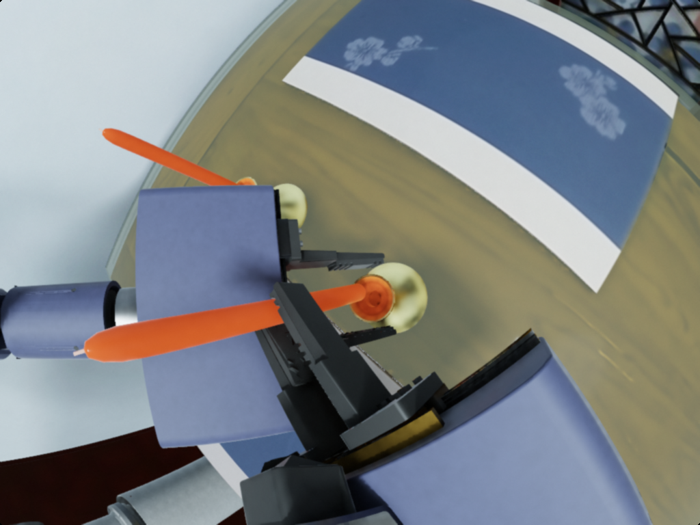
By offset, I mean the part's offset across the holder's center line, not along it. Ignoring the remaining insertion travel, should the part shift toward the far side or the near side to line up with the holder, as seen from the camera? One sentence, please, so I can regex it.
It should shift toward the near side.
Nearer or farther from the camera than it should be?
farther
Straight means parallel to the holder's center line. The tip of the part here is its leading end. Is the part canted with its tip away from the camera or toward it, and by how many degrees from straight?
Tip toward the camera, 6°
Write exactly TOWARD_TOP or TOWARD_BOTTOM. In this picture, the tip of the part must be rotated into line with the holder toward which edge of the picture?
TOWARD_BOTTOM
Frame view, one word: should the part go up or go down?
down
